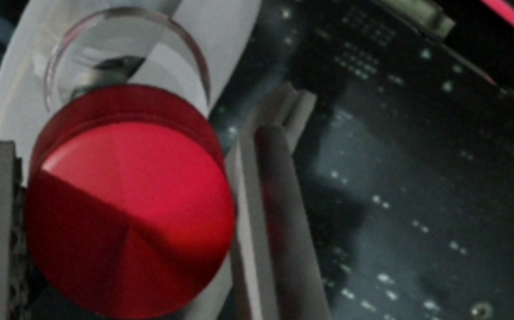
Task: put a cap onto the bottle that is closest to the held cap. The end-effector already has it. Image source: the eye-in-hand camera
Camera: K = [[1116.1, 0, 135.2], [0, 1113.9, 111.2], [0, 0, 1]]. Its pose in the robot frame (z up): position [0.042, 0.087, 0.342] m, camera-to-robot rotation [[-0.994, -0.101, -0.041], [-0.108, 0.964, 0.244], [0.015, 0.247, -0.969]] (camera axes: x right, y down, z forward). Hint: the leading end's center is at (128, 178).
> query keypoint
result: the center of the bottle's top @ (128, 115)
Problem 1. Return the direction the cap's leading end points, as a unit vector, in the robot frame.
[0.01, -0.05, -1.00]

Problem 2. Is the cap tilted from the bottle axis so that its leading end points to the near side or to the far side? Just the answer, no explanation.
near side

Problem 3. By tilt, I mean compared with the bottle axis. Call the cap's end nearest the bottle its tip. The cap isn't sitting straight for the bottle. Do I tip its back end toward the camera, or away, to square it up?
Toward

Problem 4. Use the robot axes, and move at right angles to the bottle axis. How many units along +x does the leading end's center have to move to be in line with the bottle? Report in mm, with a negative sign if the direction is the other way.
0.8

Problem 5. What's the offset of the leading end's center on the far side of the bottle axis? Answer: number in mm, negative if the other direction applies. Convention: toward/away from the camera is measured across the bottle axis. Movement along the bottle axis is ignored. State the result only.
8.3

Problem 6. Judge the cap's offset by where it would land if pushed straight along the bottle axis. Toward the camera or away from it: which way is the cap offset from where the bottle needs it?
Away

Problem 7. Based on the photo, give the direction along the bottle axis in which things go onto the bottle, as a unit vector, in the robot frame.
[0.00, 0.00, -1.00]

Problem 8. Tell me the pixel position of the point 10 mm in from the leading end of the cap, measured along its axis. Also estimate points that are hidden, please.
(129, 203)

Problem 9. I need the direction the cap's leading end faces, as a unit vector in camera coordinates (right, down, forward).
[-0.02, -0.30, 0.95]

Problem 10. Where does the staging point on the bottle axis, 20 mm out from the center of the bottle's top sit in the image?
(129, 150)

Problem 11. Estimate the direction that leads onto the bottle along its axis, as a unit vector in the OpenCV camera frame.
[-0.01, -0.25, 0.97]

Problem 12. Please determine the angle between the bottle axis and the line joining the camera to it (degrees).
14

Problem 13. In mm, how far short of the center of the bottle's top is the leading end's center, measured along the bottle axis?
Hard to tell when looking along the axis: about 0 to 18 mm. A look from the side would help.

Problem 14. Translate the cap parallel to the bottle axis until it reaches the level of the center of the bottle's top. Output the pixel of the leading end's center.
(127, 165)
